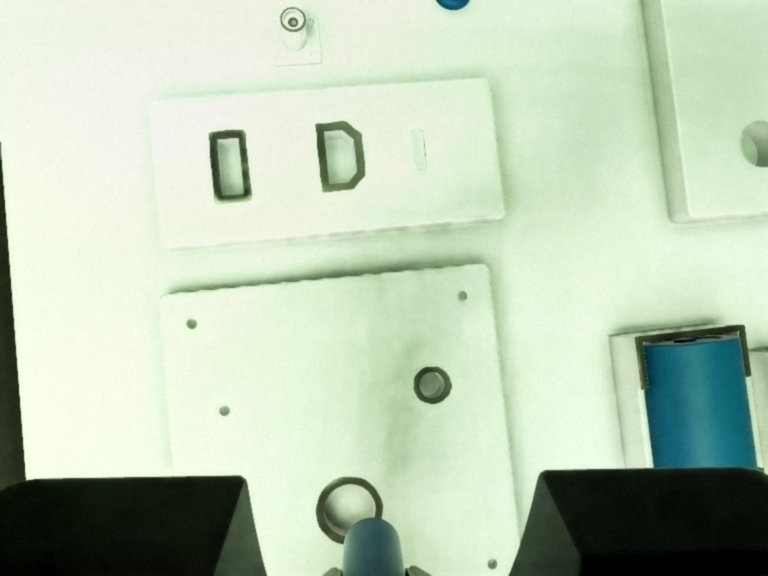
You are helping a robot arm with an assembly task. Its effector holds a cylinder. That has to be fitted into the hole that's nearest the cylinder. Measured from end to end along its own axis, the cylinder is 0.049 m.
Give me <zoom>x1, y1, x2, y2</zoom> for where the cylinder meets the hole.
<zoom>310, 416, 470, 576</zoom>
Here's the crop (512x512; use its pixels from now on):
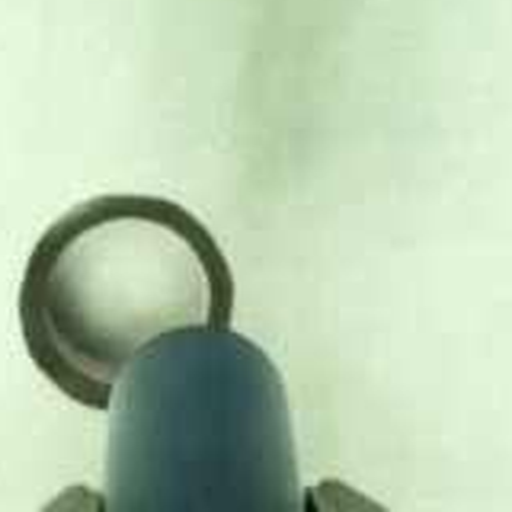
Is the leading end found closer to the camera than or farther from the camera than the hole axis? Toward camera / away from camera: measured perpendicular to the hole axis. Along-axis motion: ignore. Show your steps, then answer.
Leading end at [198, 414], hole at [127, 303]
Gap along the axis ≈ 29.0 mm
Pushed straight in, it lands at [175, 316]
Its miss has a component of 24.3 px farther from the camera
Scale that way ≈ 9.87 px/mm
Offset = 24.3 / 9.87 = 2.5 mm
Answer: farther
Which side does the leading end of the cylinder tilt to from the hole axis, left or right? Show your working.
Leading end at [198, 414]
10 mm back along its center line: [200, 459]
If it were straight, that would be at [208, 456]
The difference has a component of 8.6 px left
At about 12.06 px/mm, that's 8.6 / 12.06 = 0.7 mm
Its back end leans asin(0.7 / 10) = 4° that way, so its leading end points right
Answer: right
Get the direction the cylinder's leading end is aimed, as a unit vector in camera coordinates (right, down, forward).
[-0.03, 0.04, 1.00]
